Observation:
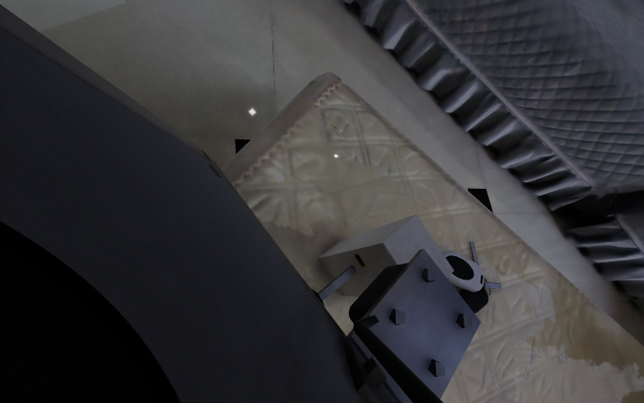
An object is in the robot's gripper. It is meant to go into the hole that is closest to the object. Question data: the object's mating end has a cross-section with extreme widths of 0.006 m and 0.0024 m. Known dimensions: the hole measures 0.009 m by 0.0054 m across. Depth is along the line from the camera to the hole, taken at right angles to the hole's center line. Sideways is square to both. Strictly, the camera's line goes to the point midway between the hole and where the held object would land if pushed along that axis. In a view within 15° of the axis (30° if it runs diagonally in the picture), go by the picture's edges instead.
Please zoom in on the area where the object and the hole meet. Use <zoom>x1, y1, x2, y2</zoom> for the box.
<zoom>300, 220, 400, 320</zoom>
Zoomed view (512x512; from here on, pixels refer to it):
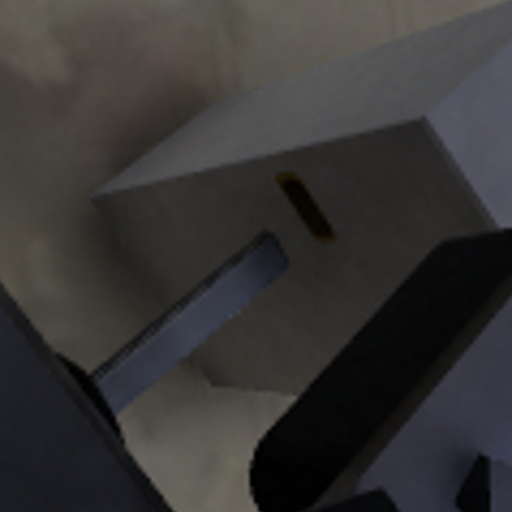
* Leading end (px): [279, 246]
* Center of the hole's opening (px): [306, 207]
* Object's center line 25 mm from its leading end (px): [133, 369]
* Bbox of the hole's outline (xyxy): [280, 177, 331, 237]
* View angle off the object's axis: 71°
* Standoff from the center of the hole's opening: 5 mm
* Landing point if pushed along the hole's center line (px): [305, 224]
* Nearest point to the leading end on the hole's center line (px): [279, 229]
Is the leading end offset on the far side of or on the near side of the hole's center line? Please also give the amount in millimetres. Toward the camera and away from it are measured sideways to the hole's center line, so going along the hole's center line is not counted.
Far side, 3 mm
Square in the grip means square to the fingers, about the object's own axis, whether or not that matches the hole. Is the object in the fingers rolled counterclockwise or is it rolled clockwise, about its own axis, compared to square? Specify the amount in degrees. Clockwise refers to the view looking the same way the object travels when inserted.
Can't tell exactly from this view: somewhere between 49° clockwise and 7° clockwise. I'd look again from closer, or from another side.
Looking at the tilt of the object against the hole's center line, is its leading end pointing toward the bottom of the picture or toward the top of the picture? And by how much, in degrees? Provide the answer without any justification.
0°
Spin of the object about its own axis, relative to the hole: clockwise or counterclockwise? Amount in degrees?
Can't tell exactly from this view: probably between 23° clockwise and 19° counterclockwise. A closer look or another angle would help.
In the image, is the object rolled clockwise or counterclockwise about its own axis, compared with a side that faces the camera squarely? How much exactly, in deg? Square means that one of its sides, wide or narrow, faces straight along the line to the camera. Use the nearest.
Hard to tell from this view: probably between 46° clockwise and 3° clockwise. A closer look or another angle would help.
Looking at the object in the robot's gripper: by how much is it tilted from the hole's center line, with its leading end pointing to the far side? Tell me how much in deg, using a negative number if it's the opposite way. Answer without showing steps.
-5
